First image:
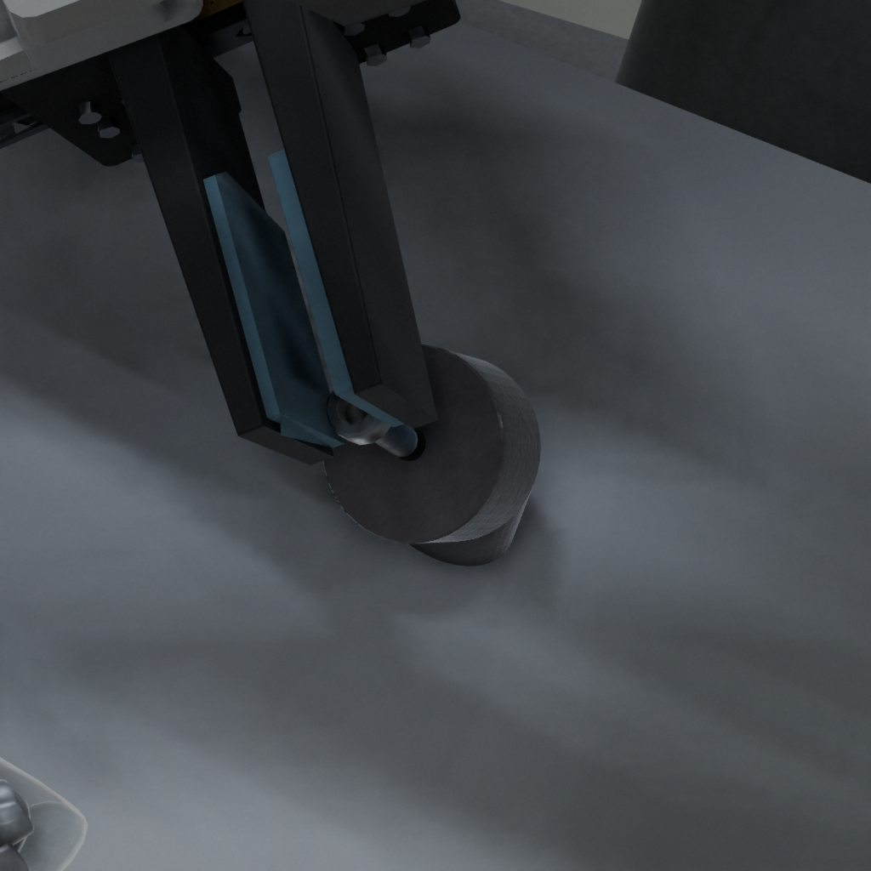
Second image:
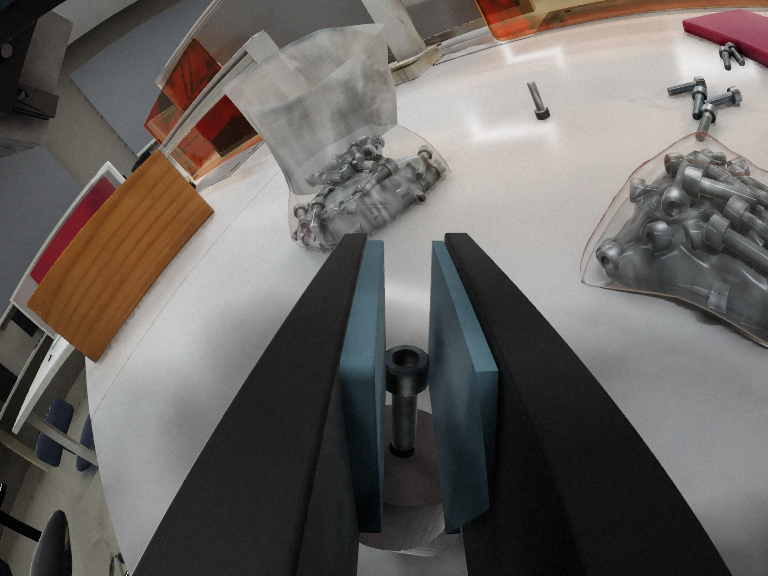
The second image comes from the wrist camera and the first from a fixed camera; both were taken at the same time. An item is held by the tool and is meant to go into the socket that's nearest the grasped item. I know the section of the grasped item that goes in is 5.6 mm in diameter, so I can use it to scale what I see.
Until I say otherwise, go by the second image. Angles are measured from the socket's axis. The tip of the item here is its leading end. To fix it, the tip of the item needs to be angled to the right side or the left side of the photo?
It needs to be angled to the left side.
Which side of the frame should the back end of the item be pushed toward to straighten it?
Right
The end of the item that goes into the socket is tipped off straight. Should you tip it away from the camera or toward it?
toward
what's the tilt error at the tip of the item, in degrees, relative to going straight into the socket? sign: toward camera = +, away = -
-8°
